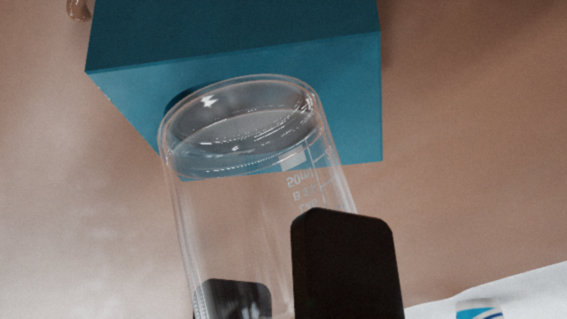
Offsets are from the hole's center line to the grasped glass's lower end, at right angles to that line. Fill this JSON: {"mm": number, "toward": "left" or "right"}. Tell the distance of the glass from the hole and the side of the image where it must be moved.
{"mm": 1.2, "toward": "right"}

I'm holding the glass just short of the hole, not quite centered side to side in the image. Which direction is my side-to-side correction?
Rightward.

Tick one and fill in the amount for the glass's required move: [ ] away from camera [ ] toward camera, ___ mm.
Away from camera, 15.5 mm

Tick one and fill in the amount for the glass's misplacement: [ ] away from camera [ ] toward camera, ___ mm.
Toward camera, 15.5 mm

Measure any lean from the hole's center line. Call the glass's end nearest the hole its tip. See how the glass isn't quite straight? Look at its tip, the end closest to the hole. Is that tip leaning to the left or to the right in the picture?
Left

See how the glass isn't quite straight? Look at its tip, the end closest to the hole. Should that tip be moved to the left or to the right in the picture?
Right

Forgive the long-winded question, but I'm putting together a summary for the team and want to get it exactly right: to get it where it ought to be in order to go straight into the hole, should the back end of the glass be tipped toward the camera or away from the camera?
Toward

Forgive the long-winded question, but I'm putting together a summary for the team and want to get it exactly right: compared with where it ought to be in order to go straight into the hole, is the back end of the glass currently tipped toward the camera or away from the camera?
Away
